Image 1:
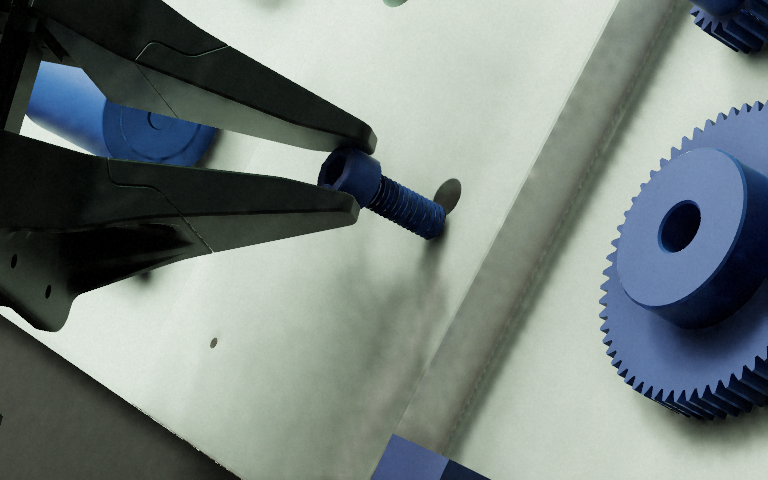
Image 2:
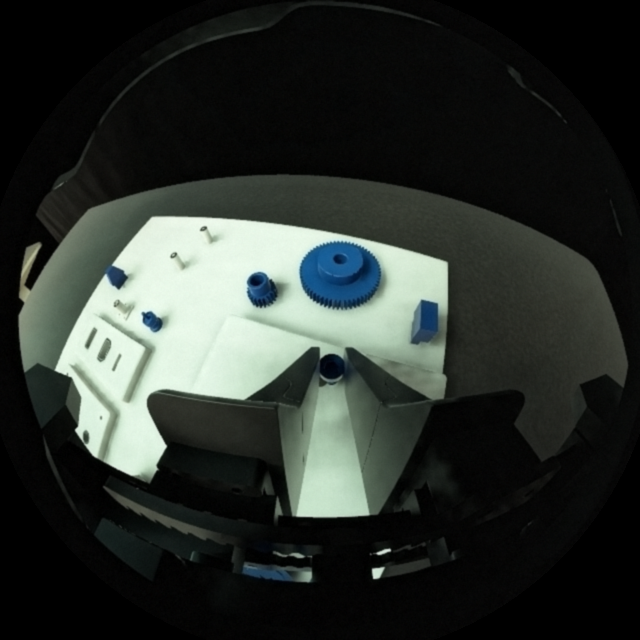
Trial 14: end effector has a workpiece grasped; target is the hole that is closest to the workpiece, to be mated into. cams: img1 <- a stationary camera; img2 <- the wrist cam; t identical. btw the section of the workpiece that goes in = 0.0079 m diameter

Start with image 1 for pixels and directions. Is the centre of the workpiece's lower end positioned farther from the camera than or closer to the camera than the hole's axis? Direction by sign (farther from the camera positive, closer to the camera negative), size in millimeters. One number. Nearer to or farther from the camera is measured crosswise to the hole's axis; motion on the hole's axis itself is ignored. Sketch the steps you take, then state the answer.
Image 1: leading end at (435, 223), hole at (446, 197)
Image 2: leading end at (331, 378), hole at (320, 379)
Let g be the gap along the axis, d the offset away from image 1's camera, and s the offset downward in image 1
s ≈ 6.0 mm
In image 1 it looks -0.6 mm out along the axis: 0.83 g + 0.56 d = -0.6
In image 2 it looks -0.7 mm out along the axis: 0.24 g - 0.83 d - 0.5 s = -0.7
Solving: g = 1.0 mm, d = -2.5 mm
So: -2.5

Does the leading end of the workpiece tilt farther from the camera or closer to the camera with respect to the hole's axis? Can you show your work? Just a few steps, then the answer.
Leading end at (435, 223)
20 mm back along its center line: (363, 185)
If it were straight, that would be at (365, 185)
The difference has a component of 2.1 px farther from the camera
At about 2.53 px/mm, that's 2.1 / 2.53 = 0.8 mm
Its tail end leans asin(0.8 / 20) = 2° that way, so its leading end points closer to the camera
So: Closer
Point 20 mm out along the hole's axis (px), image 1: (377, 159)
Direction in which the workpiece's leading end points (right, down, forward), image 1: [0.76, 0.40, 0.51]
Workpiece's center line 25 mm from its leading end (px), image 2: (331, 367)
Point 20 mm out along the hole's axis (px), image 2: (318, 369)
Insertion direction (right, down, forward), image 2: [0.04, 0.47, 0.88]
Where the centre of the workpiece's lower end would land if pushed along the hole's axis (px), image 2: (331, 378)
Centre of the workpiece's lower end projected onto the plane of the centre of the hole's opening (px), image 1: (438, 225)

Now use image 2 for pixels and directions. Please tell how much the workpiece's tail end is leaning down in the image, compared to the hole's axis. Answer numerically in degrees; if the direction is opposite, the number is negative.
+3

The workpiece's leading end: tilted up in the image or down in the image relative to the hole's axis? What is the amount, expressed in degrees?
Up, 3°
